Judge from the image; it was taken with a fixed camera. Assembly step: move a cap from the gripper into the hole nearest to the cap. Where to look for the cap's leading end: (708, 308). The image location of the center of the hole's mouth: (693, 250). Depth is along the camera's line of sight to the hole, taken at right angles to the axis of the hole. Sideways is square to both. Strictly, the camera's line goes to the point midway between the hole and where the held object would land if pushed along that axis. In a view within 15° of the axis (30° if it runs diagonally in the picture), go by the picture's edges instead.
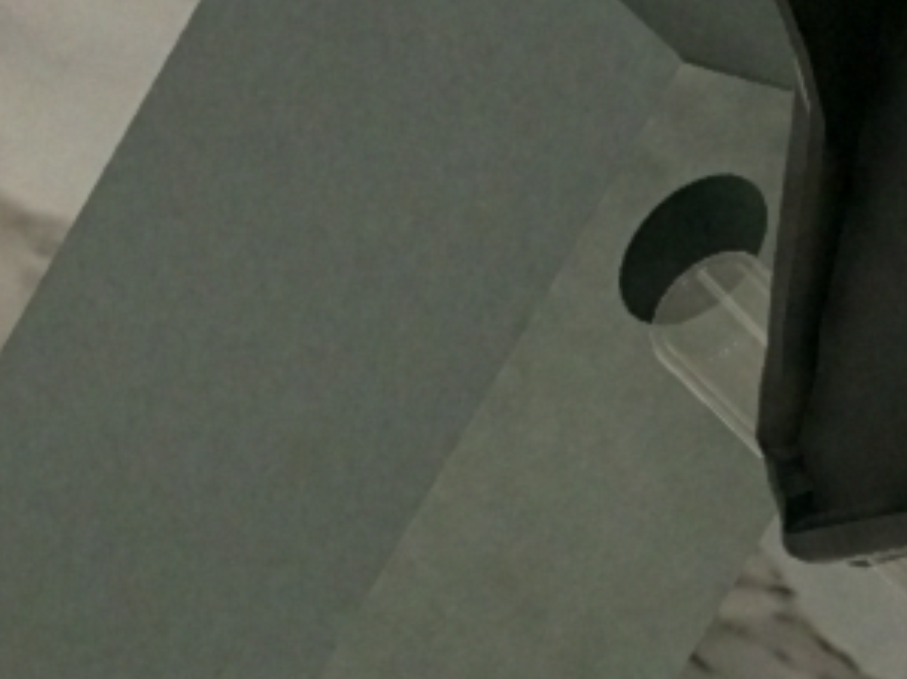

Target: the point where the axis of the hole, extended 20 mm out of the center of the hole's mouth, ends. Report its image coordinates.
(843, 392)
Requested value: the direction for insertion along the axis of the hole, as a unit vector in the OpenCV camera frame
[-0.53, -0.53, 0.66]
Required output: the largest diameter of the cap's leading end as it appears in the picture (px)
140 px
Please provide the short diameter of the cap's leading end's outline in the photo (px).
86 px
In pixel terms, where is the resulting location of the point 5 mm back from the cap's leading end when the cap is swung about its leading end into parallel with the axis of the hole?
(745, 343)
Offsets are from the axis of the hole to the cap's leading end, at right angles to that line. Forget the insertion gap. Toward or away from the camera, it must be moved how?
Away from the camera
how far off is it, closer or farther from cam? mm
closer, 5.1 mm
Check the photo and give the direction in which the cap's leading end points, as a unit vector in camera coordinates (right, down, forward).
[-0.52, -0.55, 0.65]
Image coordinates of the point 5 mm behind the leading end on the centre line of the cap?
(745, 345)
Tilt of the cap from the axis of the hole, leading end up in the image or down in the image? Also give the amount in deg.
Up, 1°
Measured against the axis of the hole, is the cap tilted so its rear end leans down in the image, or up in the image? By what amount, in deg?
Down, 1°
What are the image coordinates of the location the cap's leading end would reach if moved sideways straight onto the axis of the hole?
(760, 313)
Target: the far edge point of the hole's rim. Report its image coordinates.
(734, 289)
